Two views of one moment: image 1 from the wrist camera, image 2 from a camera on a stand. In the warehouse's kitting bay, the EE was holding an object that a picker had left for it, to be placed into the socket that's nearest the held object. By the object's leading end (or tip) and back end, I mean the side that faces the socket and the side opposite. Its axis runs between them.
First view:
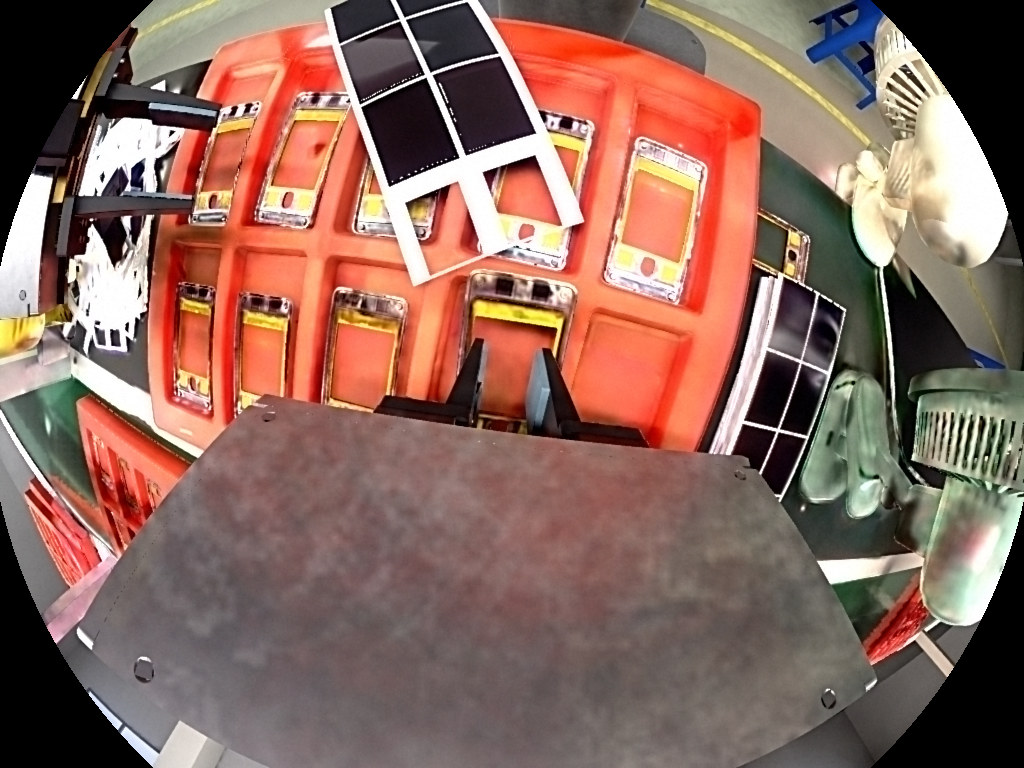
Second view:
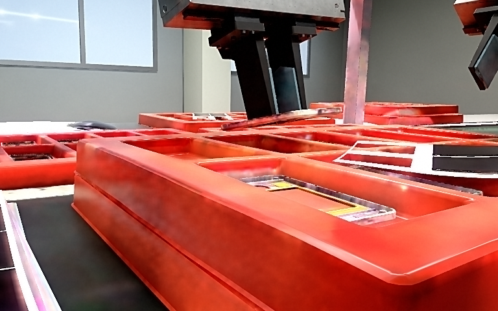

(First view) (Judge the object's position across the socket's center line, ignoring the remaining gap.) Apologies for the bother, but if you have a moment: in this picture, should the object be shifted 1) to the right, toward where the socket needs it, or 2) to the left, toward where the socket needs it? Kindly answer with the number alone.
2

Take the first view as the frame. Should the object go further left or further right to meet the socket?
left

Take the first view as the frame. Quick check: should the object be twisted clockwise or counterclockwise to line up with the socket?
clockwise

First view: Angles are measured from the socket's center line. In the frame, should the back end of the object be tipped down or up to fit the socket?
up

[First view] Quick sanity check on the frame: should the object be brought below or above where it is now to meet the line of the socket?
Below

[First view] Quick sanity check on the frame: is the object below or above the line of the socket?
Above
